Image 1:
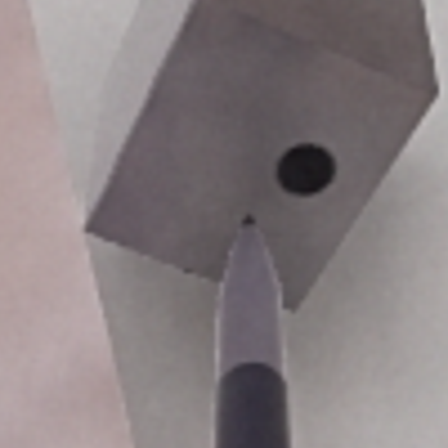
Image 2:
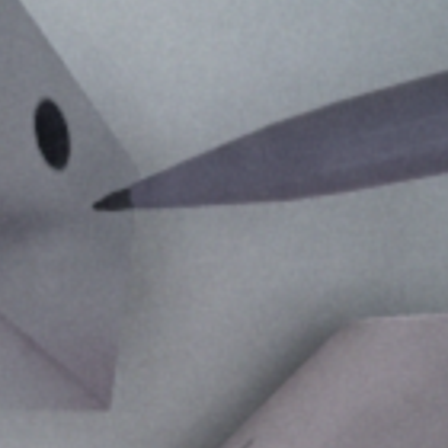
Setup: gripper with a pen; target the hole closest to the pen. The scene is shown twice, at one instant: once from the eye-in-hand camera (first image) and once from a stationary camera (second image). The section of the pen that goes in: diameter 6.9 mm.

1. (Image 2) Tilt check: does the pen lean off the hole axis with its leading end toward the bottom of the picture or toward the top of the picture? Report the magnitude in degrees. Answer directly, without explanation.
down, 1°
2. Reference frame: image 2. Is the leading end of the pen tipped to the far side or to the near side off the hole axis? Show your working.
If it were straight, the pen would be seen about 66° from end-on
It's seen about 61° from end-on
Its rear end leans 66 - 61 = 5° to the near side, so its leading end points to the far side
Final answer: far side
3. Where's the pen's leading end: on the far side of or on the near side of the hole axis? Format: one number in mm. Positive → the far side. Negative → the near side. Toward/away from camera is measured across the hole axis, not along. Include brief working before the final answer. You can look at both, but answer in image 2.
Image 2: leading end at (93, 206), hole at (52, 134)
Image 1: leading end at (248, 216), hole at (305, 170)
Let g be the gap along the axis, d the offset away from image 2's camera, and s the offset downward in image 2
s ≈ 8.9 mm
In image 2 it looks 2.5 mm out along the axis: 0.9 g + 0.43 d - 0.03 s = 2.5
In image 1 it looks 5.3 mm out along the axis: 0.53 g + 0.83 d + 0.15 s = 5.3
Solving: g = 1.1 mm, d = 4.0 mm
Final answer: 4.0
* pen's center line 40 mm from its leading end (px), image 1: (249, 385)
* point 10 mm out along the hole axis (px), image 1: (307, 213)
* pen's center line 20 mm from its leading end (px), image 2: (296, 159)
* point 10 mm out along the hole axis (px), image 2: (146, 106)
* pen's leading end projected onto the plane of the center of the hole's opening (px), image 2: (84, 208)
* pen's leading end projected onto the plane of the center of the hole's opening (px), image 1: (248, 211)
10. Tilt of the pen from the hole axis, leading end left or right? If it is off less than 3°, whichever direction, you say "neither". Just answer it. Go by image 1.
neither
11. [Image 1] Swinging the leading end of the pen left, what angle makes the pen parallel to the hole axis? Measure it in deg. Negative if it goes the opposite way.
0
